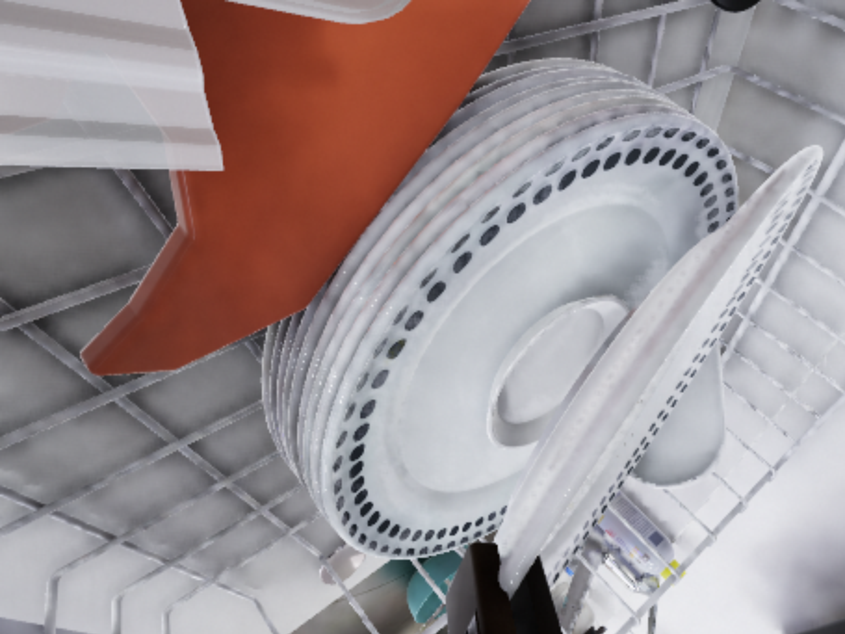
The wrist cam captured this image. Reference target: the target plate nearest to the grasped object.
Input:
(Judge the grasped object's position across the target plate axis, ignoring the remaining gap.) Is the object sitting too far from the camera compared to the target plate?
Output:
No

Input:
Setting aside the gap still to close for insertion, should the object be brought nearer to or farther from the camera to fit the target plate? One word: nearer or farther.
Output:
farther

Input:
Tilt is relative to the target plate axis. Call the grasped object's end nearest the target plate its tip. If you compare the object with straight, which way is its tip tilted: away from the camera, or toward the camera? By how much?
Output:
Toward the camera, 10 degrees

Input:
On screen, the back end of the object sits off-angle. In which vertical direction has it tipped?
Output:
Up

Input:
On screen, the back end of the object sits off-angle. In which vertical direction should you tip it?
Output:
Down

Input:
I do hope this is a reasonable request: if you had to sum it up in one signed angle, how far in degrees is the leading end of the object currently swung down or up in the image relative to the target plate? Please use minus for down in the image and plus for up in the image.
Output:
-9°
